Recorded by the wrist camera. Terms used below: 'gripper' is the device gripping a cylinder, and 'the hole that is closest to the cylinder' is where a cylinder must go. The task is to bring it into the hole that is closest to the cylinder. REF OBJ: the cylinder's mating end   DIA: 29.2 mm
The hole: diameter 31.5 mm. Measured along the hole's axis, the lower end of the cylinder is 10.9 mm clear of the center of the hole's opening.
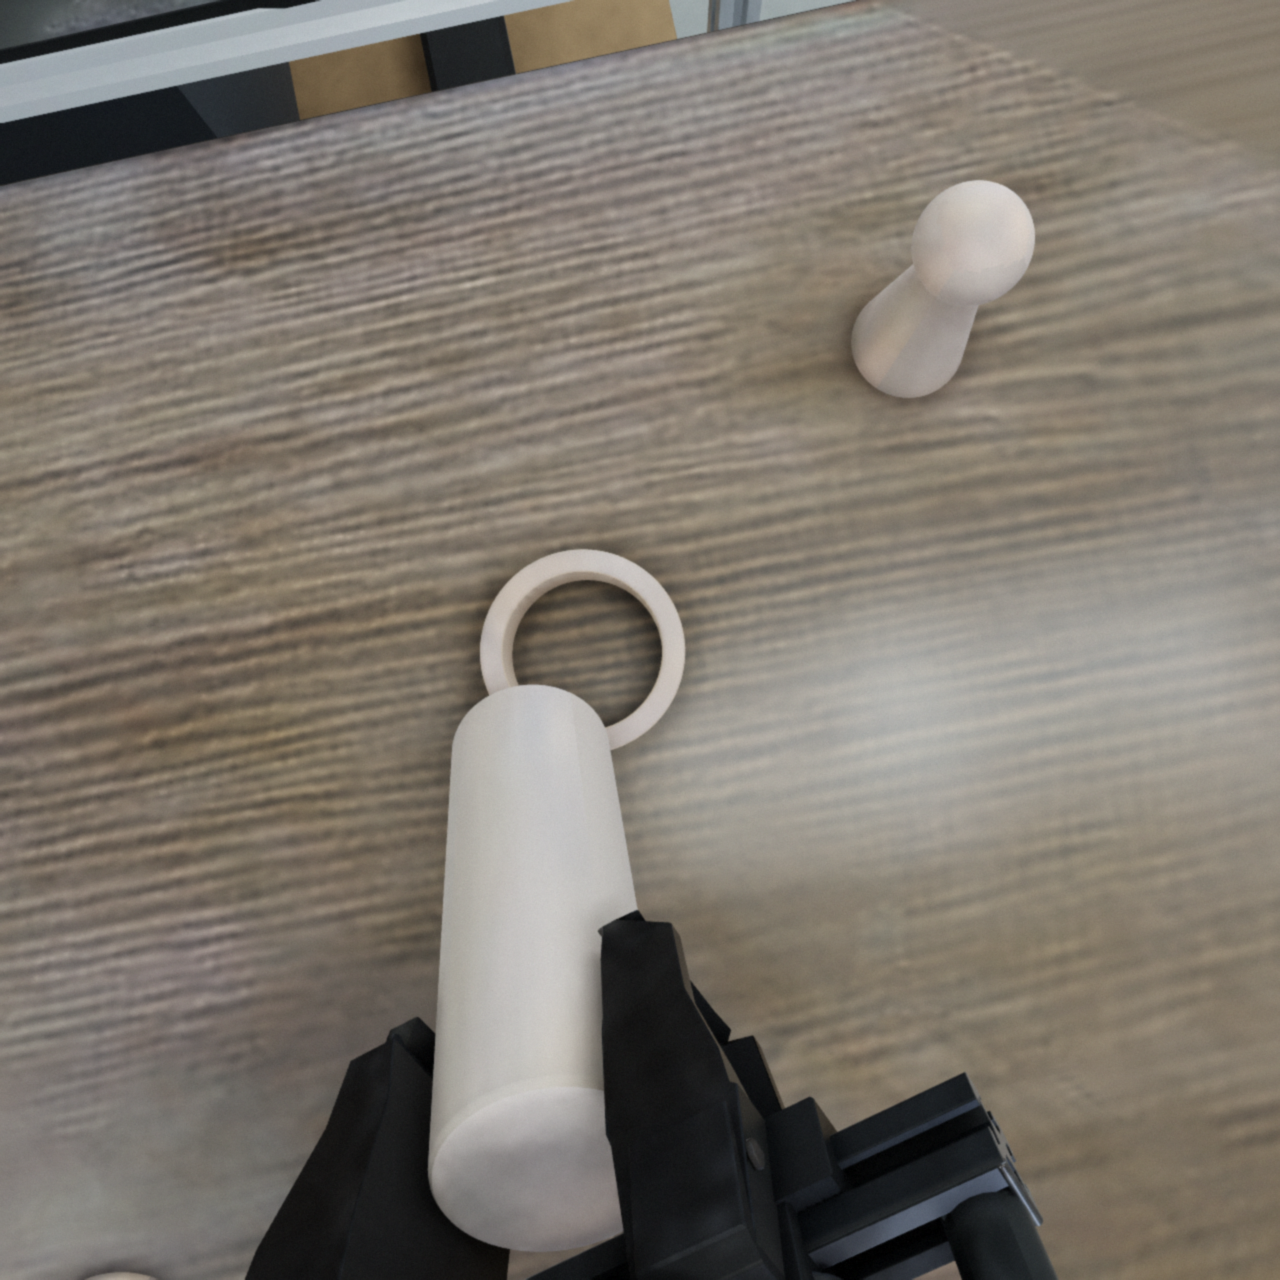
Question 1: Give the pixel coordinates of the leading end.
(531, 751)
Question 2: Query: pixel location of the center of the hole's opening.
(582, 651)
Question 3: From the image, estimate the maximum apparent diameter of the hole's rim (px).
162
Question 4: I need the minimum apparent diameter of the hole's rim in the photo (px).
158
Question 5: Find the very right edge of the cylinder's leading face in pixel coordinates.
(609, 746)
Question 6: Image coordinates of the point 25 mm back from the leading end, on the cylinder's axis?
(535, 833)
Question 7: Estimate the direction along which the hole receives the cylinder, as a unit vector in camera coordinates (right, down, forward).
[0.02, 0.06, 1.00]
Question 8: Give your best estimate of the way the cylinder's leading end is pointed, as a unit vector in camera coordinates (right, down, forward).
[-0.12, -0.46, 0.88]
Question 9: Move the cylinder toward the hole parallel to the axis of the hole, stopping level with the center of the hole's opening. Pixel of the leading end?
(537, 749)
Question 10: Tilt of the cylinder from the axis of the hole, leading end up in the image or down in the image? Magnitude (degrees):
31° up
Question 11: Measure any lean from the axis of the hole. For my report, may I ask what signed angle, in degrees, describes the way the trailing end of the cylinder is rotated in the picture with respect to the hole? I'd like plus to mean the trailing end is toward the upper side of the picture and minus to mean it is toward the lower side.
-31°
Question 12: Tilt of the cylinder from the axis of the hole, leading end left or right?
left
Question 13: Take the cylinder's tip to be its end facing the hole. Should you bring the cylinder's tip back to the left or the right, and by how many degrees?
The right, 8°
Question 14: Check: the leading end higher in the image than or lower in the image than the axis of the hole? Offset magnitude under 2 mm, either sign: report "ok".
lower
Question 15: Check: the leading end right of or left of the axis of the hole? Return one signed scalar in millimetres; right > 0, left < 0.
-9
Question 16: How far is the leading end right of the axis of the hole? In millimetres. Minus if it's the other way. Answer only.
-9
